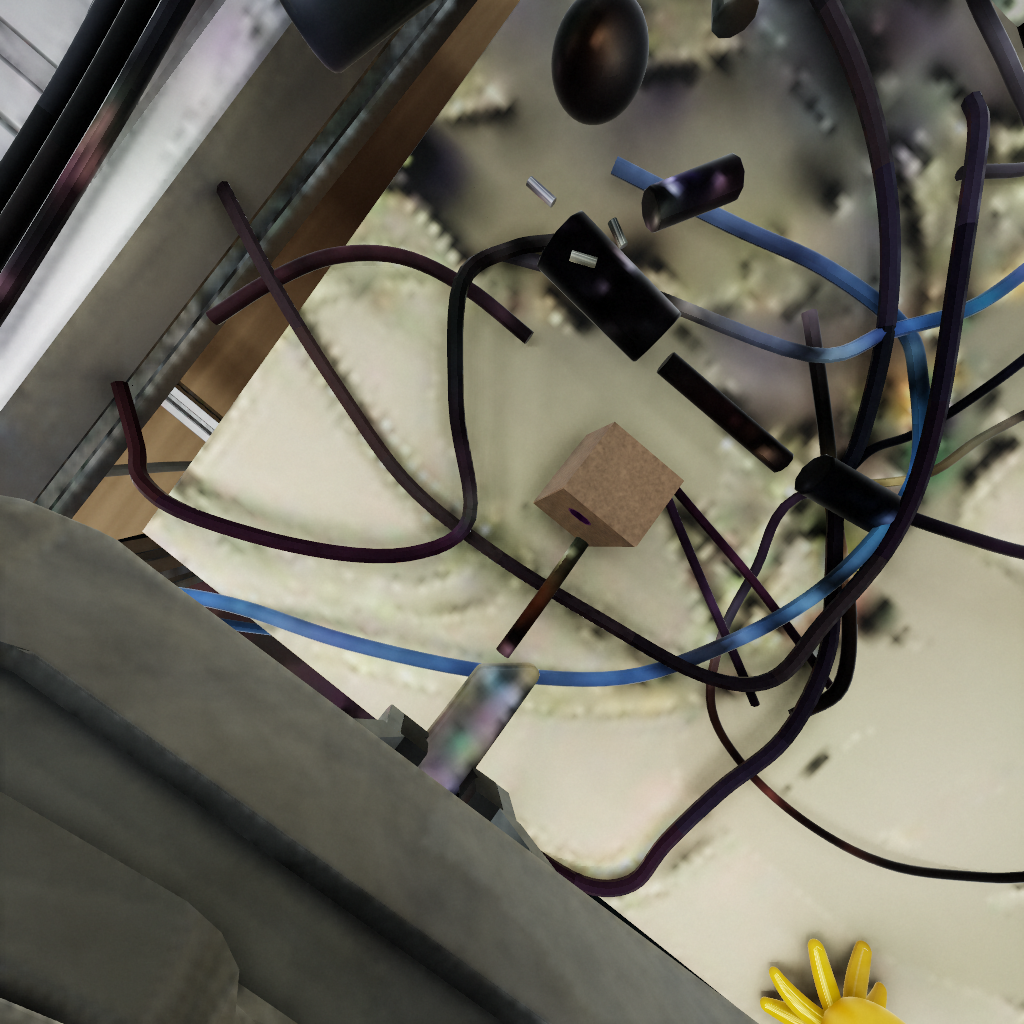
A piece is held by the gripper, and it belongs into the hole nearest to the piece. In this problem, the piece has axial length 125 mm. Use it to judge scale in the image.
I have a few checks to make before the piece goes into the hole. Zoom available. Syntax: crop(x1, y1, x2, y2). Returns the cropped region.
crop(510, 480, 630, 600)
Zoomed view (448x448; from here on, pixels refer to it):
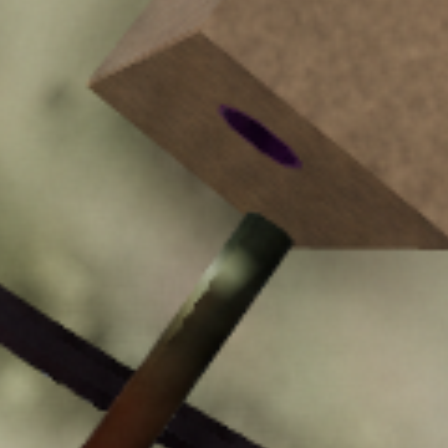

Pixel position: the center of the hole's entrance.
(259, 137)

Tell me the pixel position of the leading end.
(272, 227)

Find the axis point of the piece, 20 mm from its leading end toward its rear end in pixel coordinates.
(139, 402)

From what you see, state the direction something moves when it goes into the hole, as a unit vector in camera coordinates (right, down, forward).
[0.61, -0.77, 0.16]

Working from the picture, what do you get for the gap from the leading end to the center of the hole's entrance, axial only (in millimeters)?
5.4 mm

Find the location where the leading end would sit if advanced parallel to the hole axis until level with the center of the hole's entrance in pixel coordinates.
(306, 181)

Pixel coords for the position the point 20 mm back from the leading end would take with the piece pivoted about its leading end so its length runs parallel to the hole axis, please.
(139, 403)
